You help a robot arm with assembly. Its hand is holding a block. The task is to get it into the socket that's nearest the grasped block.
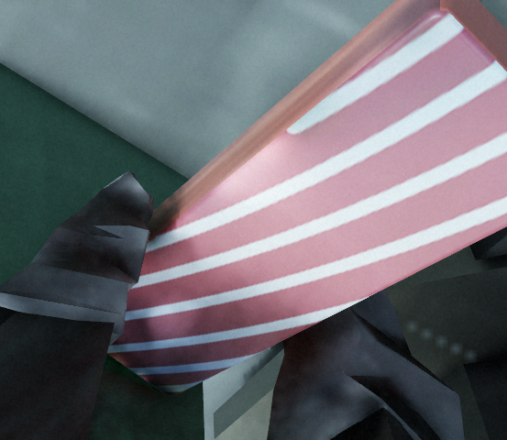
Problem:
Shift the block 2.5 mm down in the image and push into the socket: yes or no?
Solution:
No. That move goes the wrong way. Tilt the block's back end 8 degrees farther from the camera, pivoting on its leading end. Turn it 16 degrees counterclockwise, as seen from its back end. Move the block 2.5 mm up in the image. Then slide it straight in.

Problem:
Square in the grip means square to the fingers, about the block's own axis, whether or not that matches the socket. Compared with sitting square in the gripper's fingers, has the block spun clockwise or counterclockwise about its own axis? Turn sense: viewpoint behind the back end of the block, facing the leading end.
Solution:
Clockwise

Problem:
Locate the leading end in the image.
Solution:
[126, 334]

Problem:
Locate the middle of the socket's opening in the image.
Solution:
[109, 330]

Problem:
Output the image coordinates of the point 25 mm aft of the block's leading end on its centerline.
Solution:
[212, 276]

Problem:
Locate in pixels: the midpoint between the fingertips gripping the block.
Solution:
[226, 237]

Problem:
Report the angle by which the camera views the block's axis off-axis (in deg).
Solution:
38

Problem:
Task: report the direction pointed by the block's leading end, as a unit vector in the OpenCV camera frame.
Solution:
[-0.59, 0.47, 0.66]

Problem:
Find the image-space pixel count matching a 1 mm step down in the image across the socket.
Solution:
5.6

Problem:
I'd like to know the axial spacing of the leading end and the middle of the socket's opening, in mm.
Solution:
2.8

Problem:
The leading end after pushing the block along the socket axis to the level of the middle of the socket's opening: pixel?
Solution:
[117, 341]

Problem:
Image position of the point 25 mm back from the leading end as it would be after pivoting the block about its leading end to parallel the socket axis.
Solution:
[220, 263]
